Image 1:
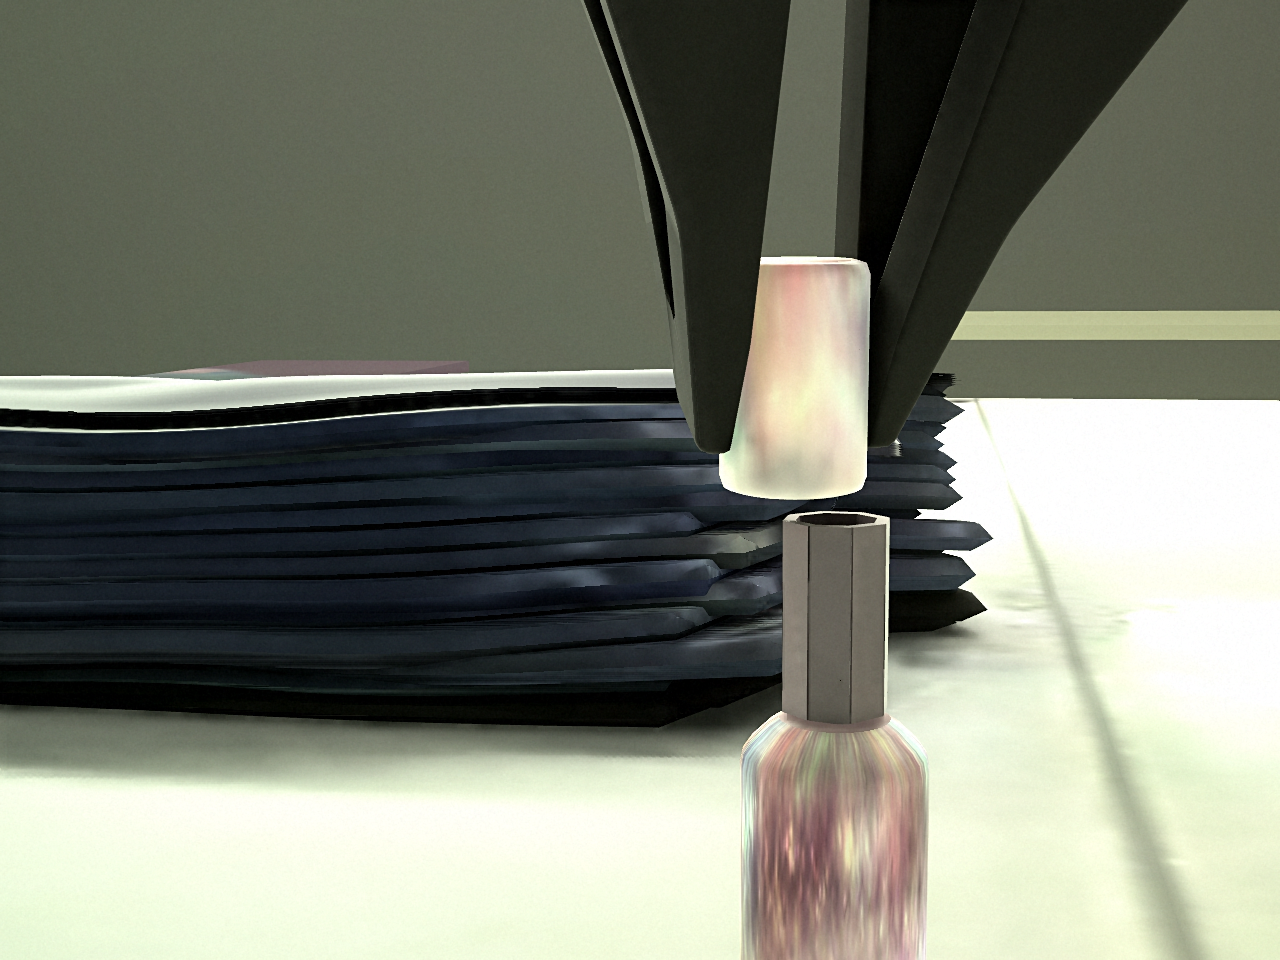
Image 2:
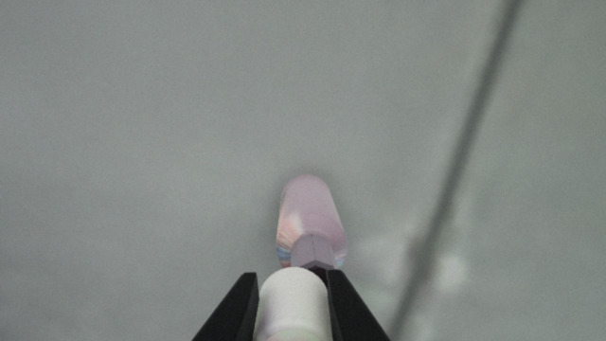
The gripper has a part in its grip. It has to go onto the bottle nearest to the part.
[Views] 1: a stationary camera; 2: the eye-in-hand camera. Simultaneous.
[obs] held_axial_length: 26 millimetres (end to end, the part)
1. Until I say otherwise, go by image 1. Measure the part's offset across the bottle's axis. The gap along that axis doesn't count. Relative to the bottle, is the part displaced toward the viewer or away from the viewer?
Toward the viewer
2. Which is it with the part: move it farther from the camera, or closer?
Move it farther from the camera, 2.8 mm.
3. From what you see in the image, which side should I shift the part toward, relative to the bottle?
The right
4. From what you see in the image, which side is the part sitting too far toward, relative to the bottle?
The left
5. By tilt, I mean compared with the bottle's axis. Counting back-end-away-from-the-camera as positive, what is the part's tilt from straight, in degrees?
-3 degrees
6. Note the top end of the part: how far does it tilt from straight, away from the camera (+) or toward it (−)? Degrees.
-3°
